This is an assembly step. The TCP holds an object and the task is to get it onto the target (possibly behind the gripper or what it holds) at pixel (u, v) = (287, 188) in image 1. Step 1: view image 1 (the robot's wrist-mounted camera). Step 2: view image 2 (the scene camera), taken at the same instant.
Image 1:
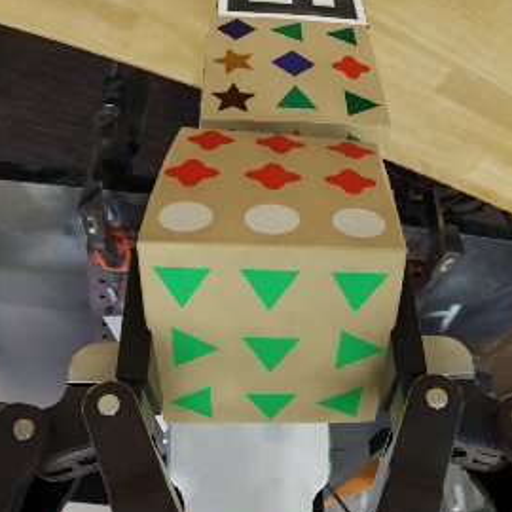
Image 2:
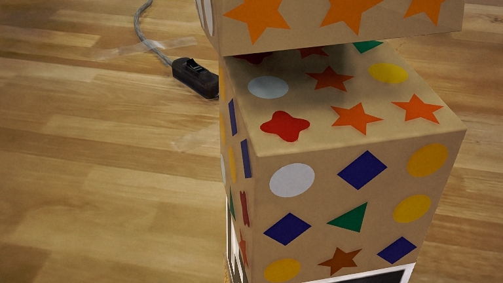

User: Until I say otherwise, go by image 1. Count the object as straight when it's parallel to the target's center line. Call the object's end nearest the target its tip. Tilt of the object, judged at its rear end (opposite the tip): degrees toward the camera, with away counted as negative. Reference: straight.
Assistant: 19°
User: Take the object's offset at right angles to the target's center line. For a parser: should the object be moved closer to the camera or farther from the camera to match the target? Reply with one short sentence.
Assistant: It should be moved farther from the camera.
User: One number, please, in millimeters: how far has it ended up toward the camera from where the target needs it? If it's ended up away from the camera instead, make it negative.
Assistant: +4 mm
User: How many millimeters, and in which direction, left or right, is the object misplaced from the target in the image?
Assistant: 6 mm, left
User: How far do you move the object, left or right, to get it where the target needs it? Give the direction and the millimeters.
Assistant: 6 mm right
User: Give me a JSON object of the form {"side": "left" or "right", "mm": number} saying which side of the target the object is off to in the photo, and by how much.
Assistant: {"side": "left", "mm": 6}
